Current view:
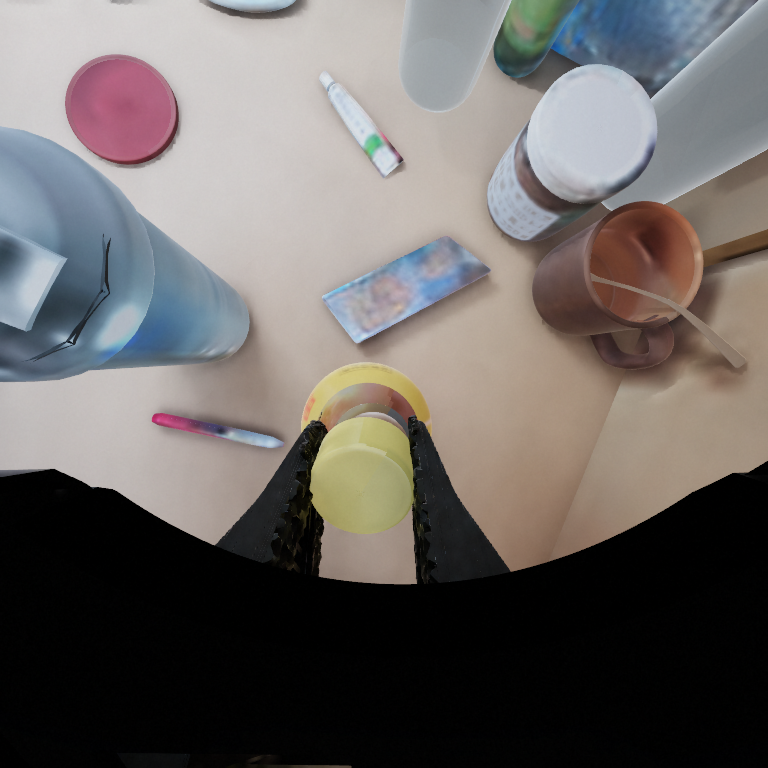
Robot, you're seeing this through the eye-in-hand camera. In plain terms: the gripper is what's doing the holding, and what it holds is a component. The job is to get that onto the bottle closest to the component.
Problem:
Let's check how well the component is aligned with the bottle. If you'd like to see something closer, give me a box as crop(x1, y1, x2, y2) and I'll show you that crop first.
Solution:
crop(260, 360, 440, 540)
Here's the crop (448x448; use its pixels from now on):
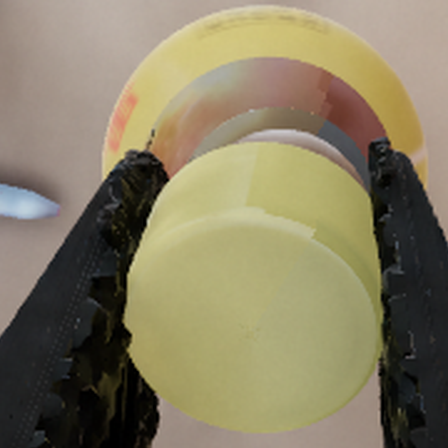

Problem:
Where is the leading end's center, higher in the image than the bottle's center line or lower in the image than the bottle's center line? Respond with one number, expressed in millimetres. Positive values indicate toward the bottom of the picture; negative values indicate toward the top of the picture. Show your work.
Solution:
Leading end at (266, 249), bottle at (283, 228)
Gap along the axis ≈ 16.7 mm
Pushed straight on, it lands at (261, 222)
Its miss has a component of 6.9 px toward the top of the picture
Scale that way ≈ 6.84 px/mm
Offset = 6.9 / 6.84 = 1.0 mm
=> -1.0

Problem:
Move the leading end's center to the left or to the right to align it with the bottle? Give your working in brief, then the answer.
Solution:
Leading end at (266, 249), bottle at (283, 228)
Gap along the axis ≈ 16.7 mm
Pushed straight on, it lands at (261, 222)
Its miss has a component of 22.0 px to the left
Scale that way ≈ 6.87 px/mm
Offset = 22.0 / 6.87 = 3.2 mm
=> right

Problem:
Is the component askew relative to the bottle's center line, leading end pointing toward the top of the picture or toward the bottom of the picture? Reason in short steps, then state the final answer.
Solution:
Leading end at (266, 249)
10 mm back along its center line: (257, 295)
If it were straight, that would be at (270, 269)
The difference has a component of 27.7 px toward the bottom of the picture
At about 8.53 px/mm, that's 27.7 / 8.53 = 3.2 mm
Its tail end leans asin(3.2 / 10) = 19° that way, so its leading end points toward the top of the picture
=> up

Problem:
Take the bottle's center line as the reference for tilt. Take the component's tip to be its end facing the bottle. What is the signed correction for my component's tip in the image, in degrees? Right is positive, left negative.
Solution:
-8°

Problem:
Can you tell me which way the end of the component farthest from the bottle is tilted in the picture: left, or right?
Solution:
Left

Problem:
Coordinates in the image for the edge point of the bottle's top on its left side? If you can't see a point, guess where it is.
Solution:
(196, 230)

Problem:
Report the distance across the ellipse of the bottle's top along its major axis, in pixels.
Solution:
172 px

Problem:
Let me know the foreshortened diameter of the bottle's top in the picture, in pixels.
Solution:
166 px

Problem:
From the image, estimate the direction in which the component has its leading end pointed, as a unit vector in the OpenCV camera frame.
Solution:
[0.06, -0.35, 0.93]

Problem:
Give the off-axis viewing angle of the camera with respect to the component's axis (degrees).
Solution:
33 degrees
